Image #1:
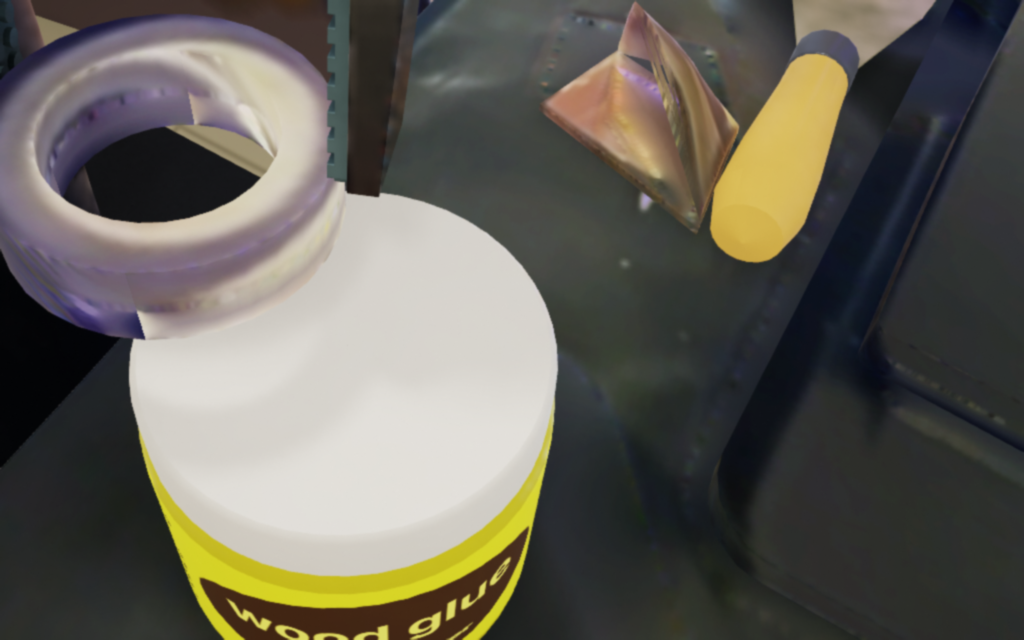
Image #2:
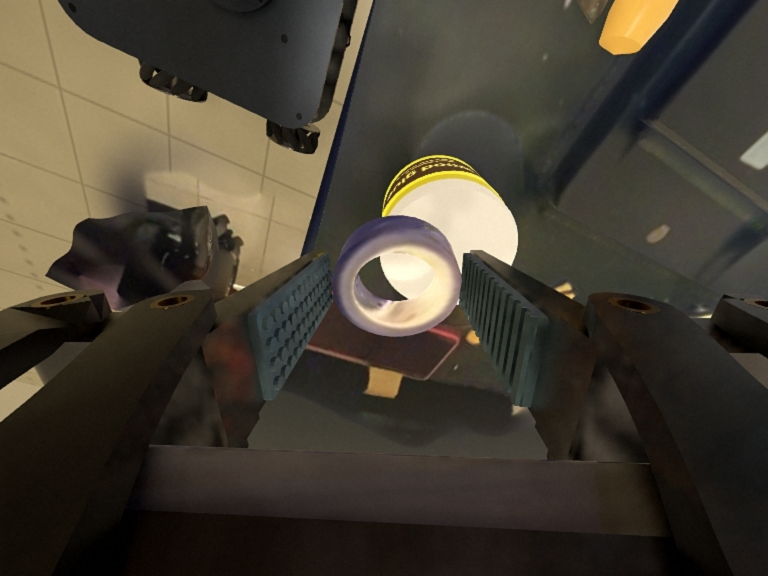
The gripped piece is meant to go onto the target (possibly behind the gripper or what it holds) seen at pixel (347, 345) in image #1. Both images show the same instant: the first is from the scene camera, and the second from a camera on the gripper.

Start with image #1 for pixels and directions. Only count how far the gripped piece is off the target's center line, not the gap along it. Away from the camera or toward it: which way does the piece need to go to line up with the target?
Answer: toward

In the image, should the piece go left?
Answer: No
